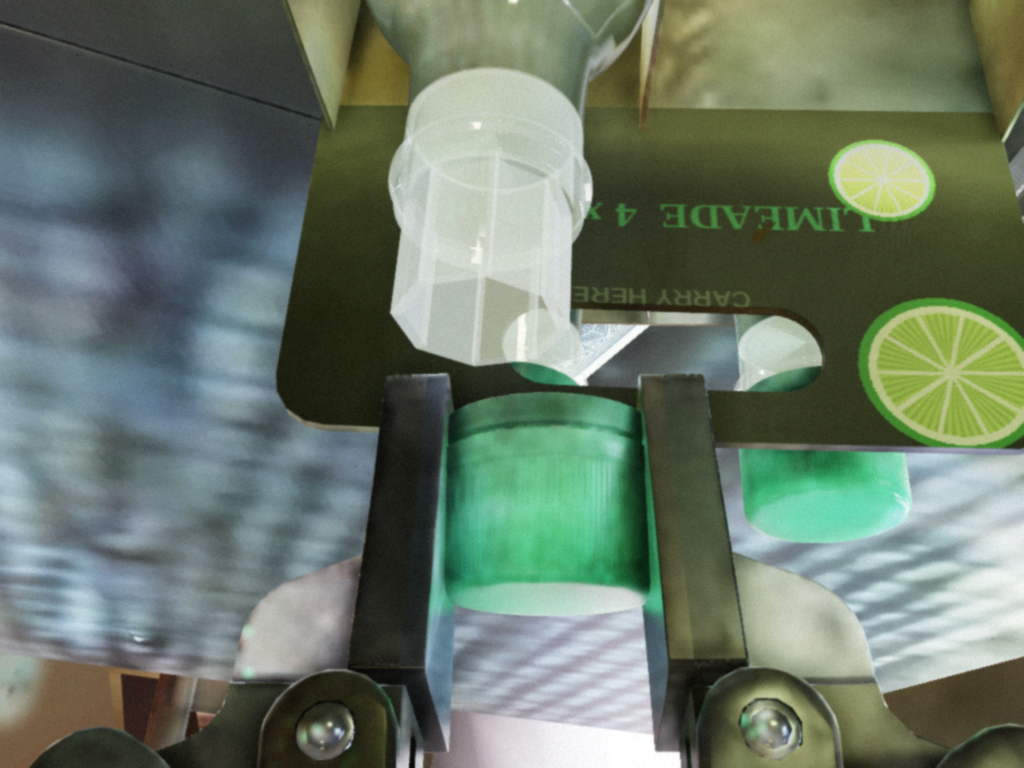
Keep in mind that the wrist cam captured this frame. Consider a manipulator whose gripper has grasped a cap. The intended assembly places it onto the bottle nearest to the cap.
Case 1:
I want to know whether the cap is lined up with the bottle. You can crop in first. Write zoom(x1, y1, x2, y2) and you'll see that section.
zoom(250, 200, 730, 680)
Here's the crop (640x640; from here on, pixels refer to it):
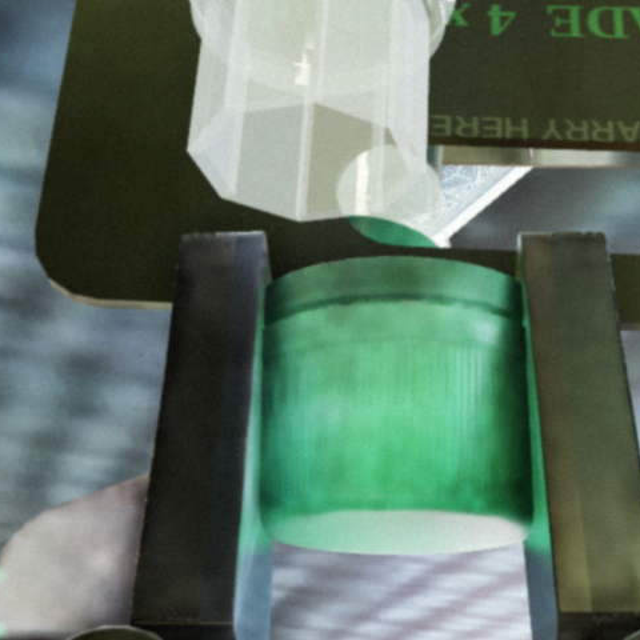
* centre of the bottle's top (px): (308, 162)
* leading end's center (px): (395, 305)
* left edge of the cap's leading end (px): (256, 303)
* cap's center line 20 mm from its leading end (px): (396, 526)
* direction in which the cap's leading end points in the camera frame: [0.01, -0.93, 0.37]
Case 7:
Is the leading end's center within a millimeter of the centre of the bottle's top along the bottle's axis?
no
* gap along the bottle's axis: 8.7 mm
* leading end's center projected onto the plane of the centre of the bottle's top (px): (398, 223)
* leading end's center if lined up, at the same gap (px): (301, 248)
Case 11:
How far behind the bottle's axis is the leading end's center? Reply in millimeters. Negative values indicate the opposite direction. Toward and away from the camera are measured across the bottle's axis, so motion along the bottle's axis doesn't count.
9.8
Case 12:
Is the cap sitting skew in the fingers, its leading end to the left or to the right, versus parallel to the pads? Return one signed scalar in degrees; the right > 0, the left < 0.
1
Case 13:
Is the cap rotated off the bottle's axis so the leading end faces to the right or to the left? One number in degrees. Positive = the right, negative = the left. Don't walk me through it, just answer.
-2
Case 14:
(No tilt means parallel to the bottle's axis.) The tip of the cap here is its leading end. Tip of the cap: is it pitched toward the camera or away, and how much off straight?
Toward, 7°
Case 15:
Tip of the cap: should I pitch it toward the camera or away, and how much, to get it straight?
Away, 7°
